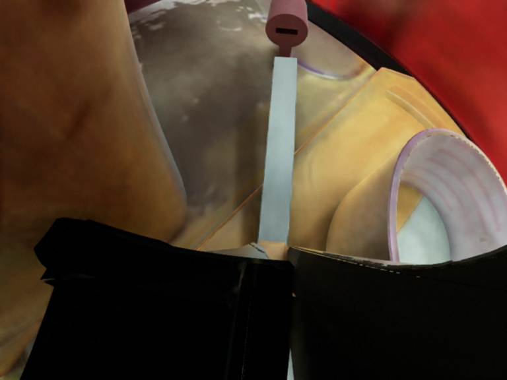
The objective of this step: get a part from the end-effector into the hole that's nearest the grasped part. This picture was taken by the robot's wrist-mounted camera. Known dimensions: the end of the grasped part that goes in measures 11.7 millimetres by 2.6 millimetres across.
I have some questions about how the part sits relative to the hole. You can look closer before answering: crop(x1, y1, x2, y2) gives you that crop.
crop(230, 20, 360, 150)
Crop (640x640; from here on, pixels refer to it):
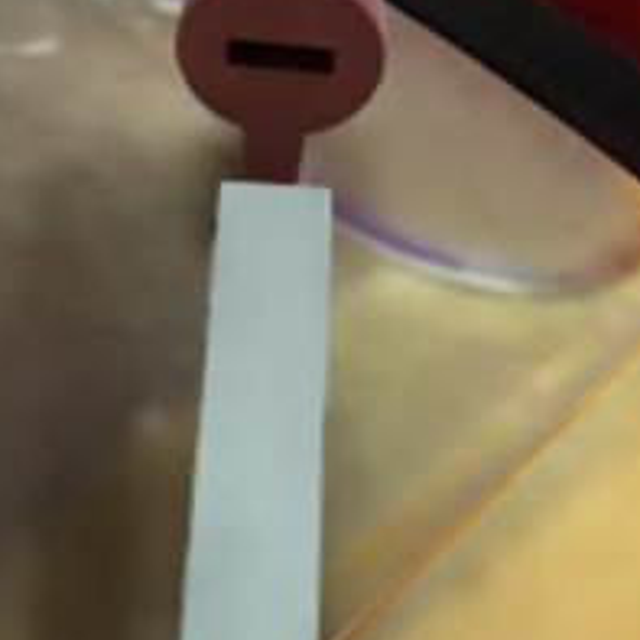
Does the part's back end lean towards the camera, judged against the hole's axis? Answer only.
no
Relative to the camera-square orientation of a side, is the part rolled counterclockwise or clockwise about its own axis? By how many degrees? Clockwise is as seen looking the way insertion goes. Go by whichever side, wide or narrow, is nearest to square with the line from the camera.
0 deg
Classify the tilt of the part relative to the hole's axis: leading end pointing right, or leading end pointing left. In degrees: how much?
1 deg left
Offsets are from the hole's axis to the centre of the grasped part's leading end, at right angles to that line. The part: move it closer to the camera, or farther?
Closer
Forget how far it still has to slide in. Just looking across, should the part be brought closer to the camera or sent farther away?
closer
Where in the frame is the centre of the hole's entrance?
(280, 56)
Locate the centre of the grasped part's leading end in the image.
(274, 190)
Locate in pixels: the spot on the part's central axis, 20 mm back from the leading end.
(266, 339)
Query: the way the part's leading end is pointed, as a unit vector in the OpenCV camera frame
[0.10, -0.97, 0.20]
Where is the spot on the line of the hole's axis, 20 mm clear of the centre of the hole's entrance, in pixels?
(272, 149)
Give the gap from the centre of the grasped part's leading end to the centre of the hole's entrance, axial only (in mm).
25
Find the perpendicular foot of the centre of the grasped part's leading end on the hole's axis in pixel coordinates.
(270, 174)
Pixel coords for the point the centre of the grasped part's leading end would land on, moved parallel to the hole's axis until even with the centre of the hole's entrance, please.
(283, 71)
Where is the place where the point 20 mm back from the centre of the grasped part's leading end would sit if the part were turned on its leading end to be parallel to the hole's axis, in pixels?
(263, 316)
